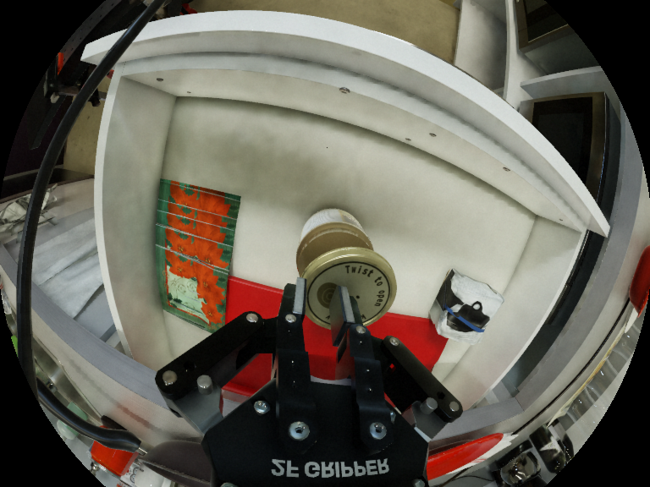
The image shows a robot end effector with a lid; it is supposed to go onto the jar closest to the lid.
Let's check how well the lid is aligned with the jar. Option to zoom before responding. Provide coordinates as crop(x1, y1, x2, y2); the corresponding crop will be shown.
crop(250, 190, 430, 370)
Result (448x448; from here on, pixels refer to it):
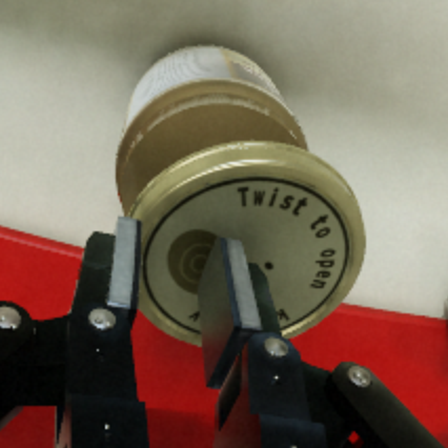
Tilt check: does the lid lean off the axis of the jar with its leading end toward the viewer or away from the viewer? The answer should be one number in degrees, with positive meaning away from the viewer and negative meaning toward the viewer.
-6
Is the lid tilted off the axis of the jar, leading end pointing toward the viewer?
Yes
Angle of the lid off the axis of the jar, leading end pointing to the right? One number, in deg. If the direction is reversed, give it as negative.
0
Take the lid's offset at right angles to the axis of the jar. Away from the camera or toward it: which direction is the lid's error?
Away from the camera.
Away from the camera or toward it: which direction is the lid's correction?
Toward the camera.
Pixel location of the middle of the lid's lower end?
(244, 249)
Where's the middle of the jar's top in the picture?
(217, 196)
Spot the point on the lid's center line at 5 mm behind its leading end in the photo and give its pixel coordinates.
(246, 259)
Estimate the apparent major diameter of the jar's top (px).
192
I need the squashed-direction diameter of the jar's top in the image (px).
171
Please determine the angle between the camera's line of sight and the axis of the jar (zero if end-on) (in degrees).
26
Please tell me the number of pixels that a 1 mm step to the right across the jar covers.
2.9
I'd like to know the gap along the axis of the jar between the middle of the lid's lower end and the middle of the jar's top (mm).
30.1
